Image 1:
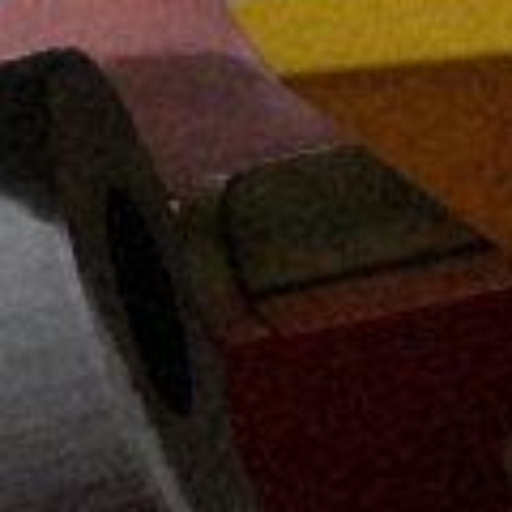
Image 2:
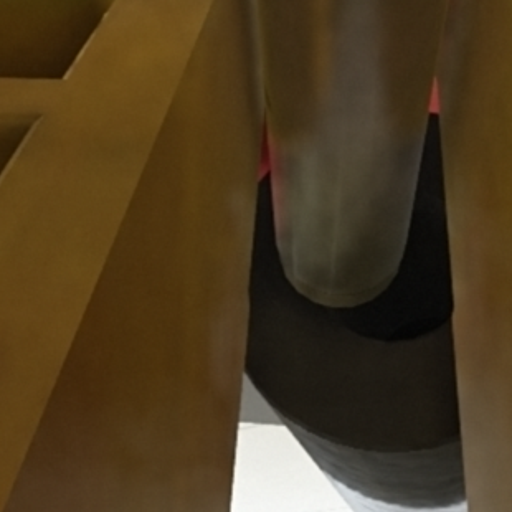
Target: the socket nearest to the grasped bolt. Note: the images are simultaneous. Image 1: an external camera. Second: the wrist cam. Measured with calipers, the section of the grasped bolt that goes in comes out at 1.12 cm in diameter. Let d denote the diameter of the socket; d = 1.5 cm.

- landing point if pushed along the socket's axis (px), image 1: (157, 276)
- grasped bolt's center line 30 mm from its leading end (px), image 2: (349, 62)
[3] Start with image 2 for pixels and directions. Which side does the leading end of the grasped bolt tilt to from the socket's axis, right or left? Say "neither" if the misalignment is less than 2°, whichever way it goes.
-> left
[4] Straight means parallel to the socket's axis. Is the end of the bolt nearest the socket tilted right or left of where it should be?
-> left
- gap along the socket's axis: 3 mm
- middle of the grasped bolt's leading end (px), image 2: (340, 250)
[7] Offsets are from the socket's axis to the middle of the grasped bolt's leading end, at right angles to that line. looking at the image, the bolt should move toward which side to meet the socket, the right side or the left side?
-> the right side
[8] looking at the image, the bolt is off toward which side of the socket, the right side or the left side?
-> the left side
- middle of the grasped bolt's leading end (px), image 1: (210, 262)
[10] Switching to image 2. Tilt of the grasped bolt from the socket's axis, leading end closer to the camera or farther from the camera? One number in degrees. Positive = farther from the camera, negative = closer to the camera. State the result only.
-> +5
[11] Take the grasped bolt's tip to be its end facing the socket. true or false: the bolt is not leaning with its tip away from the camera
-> false
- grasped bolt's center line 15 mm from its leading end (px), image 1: (436, 212)
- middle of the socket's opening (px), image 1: (150, 302)
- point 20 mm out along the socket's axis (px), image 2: (357, 151)
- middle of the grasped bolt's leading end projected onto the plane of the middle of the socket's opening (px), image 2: (347, 266)
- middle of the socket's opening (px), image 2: (393, 260)
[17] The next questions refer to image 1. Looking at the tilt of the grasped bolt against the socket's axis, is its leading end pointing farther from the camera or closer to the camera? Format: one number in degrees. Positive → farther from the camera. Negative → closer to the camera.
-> +11
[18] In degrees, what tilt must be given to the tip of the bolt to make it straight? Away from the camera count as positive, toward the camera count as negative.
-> -11°
